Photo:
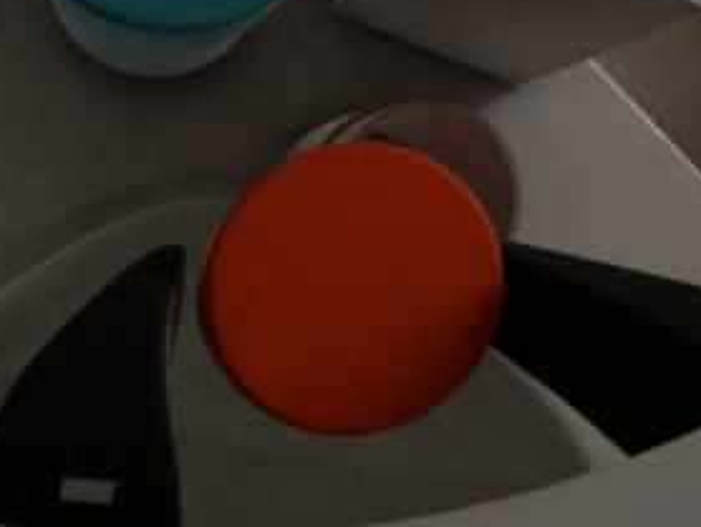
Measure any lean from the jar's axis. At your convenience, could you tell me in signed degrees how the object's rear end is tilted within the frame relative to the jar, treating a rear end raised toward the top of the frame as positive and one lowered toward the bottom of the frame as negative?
+10°

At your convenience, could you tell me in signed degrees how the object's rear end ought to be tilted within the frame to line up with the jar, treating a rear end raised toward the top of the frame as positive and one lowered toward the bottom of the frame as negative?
-10°

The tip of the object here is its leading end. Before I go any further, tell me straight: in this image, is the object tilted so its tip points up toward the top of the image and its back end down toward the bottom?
No

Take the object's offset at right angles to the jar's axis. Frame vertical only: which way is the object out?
Toward the bottom

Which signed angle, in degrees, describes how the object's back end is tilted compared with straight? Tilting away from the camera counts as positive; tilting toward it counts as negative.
-5°

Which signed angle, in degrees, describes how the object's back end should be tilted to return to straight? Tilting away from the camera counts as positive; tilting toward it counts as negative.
+5°

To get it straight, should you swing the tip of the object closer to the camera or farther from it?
closer

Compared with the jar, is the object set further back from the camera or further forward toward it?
Further forward

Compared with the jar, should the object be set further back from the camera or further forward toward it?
Further back

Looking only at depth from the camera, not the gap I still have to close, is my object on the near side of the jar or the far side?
It's on the near side.
